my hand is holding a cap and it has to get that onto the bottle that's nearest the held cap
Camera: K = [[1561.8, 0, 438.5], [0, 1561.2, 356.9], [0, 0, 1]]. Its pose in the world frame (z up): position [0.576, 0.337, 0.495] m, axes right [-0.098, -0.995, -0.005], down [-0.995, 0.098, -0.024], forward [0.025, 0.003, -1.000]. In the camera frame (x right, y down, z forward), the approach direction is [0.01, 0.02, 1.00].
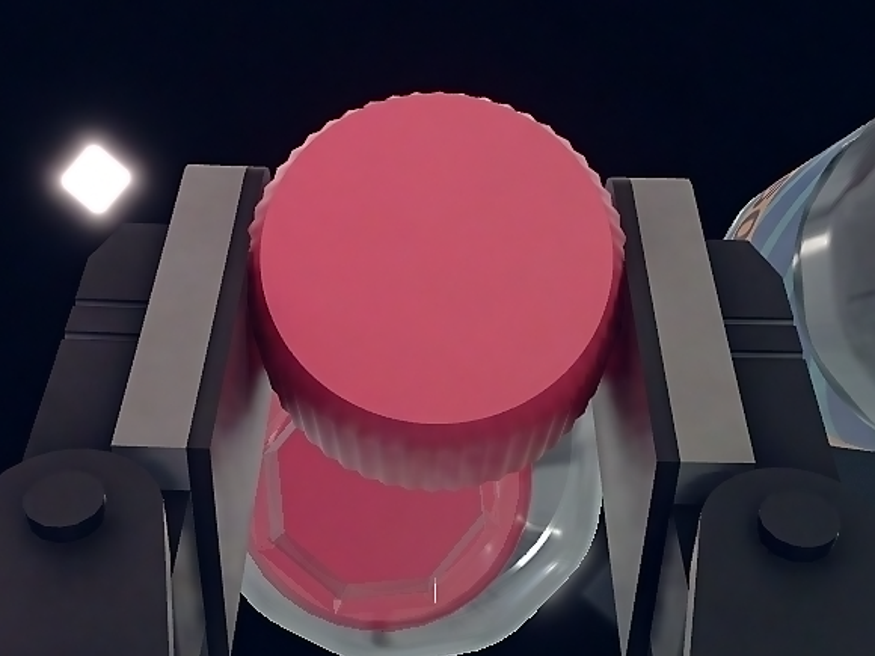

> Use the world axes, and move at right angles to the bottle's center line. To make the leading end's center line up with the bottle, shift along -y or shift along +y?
+y
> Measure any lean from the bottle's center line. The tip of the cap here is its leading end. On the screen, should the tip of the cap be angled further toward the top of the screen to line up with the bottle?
Yes
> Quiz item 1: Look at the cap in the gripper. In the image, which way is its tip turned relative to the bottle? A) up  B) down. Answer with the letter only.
B
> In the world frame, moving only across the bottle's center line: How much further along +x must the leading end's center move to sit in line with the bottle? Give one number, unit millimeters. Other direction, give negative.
-15
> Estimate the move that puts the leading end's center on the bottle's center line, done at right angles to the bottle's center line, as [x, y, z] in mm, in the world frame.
[-14.8, 7.4, 0.0]
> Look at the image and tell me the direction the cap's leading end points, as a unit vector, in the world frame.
[-0.27, 0.04, -0.96]
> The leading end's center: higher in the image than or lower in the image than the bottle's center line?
higher
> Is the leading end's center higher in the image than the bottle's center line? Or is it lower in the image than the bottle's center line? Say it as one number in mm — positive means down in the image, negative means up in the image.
-15
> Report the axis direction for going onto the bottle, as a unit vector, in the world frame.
[0.00, 0.00, -1.00]
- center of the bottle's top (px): (374, 488)
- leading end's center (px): (434, 319)
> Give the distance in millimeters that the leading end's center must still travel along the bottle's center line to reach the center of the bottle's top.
Hard to tell when looking along the axis: probably 8 to 24 mm. A side view would help.
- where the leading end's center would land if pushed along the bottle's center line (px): (436, 327)
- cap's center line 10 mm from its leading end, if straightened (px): (433, 313)
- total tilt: 15.8°
